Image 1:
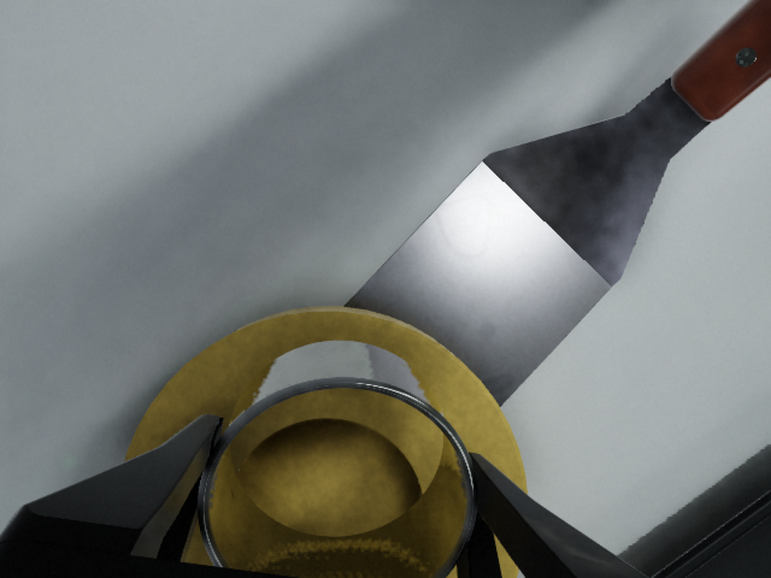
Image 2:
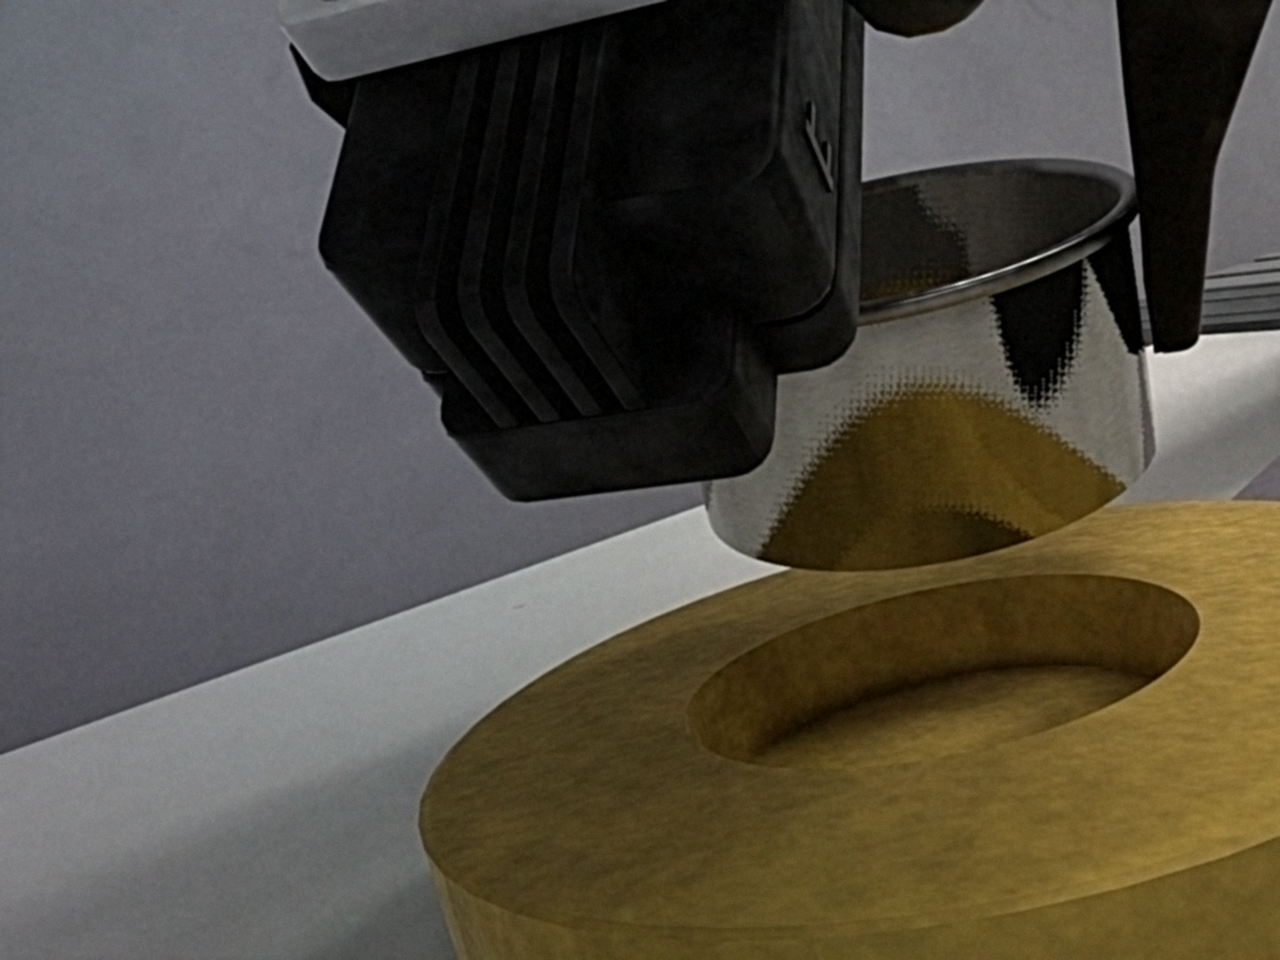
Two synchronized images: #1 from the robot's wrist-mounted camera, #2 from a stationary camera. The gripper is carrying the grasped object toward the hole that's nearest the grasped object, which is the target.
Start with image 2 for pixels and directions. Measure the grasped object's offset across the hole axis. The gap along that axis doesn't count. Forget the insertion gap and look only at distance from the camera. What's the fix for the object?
Move it toward the camera.
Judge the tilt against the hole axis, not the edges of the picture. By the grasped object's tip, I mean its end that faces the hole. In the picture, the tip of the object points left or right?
left
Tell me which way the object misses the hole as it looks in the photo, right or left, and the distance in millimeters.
Right, 5.0 millimeters
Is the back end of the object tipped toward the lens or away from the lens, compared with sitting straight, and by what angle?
Toward the lens, 11°
